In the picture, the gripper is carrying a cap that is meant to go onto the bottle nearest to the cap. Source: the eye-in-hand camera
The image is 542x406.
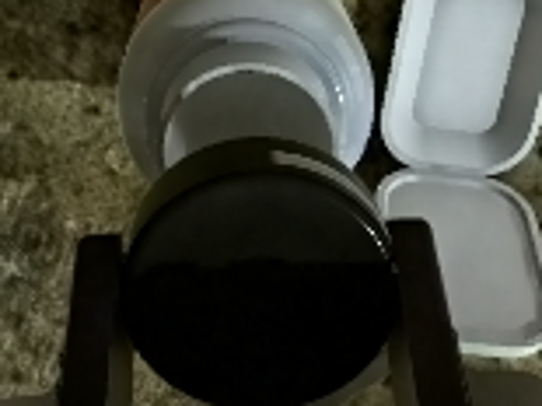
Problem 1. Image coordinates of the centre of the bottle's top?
(248,152)

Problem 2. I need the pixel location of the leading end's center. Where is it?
(258,254)

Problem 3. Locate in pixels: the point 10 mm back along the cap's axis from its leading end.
(260,288)

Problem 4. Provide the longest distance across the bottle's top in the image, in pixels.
184

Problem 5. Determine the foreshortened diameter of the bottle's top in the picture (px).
169

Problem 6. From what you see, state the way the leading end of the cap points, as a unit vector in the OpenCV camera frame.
[-0.04, -0.46, 0.89]

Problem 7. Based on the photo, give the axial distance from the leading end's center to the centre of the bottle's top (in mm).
21.8

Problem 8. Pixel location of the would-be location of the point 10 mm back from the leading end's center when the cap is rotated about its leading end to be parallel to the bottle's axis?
(260,286)

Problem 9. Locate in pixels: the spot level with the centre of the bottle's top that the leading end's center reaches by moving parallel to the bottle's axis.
(254,197)

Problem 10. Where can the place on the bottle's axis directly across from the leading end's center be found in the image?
(252,205)

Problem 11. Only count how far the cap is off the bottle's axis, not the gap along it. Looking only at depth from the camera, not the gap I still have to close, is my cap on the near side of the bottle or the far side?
It's on the far side.
